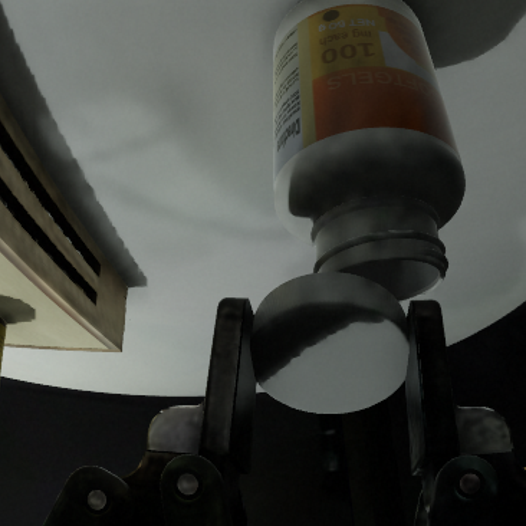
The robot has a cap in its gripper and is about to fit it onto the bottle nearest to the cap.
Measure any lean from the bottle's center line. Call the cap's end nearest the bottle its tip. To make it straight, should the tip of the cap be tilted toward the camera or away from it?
The tip should be tilted 31° toward the camera.
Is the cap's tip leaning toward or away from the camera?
It's leaning away from the camera.
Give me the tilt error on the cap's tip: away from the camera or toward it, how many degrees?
Away from the camera, 31°
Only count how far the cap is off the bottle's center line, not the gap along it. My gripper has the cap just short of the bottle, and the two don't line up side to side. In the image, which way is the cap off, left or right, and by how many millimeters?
Left, 15.3 mm
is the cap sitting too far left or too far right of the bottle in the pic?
too far left
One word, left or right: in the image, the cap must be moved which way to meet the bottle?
right
